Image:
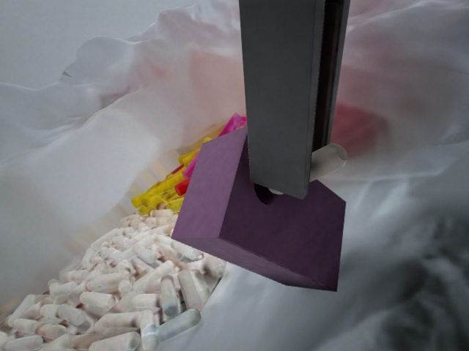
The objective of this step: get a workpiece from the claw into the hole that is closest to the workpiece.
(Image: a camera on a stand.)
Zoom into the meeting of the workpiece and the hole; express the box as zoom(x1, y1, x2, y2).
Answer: zoom(220, 100, 360, 240)
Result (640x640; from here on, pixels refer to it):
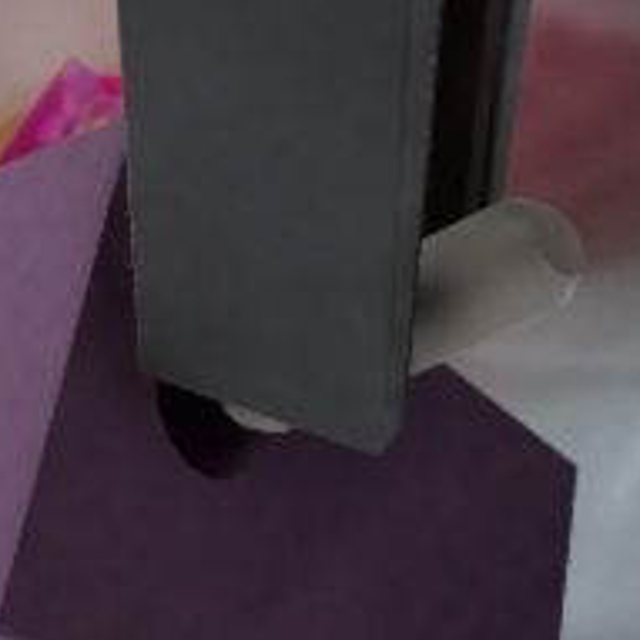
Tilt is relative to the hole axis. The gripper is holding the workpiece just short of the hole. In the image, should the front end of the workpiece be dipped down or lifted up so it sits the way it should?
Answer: up
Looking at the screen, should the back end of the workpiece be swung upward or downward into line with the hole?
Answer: downward
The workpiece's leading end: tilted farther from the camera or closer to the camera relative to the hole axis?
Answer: Farther
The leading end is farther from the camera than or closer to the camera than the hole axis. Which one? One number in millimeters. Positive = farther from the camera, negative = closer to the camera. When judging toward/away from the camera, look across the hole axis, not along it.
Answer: 0.3
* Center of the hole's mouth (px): (216, 393)
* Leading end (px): (241, 390)
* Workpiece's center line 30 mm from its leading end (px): (526, 256)
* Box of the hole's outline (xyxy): [155, 309, 273, 479]
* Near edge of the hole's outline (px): (157, 404)
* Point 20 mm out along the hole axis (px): (412, 358)
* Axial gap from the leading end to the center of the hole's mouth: 2.5 mm
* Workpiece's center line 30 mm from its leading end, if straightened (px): (566, 332)
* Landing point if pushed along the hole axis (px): (219, 394)
